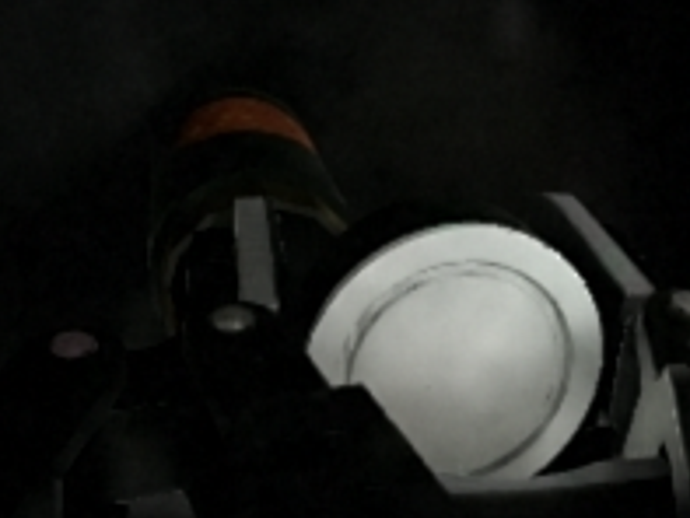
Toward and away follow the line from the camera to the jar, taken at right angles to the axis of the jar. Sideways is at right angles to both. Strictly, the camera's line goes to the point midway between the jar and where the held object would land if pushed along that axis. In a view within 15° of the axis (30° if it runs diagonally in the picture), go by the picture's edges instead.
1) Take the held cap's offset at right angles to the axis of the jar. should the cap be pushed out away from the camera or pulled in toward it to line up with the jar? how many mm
pushed out away from the camera, 1.4 mm

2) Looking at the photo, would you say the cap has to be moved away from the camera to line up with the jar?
Yes

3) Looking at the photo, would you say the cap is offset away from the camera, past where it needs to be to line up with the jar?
No

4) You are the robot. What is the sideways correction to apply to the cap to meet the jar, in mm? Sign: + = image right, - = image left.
-21.6 mm
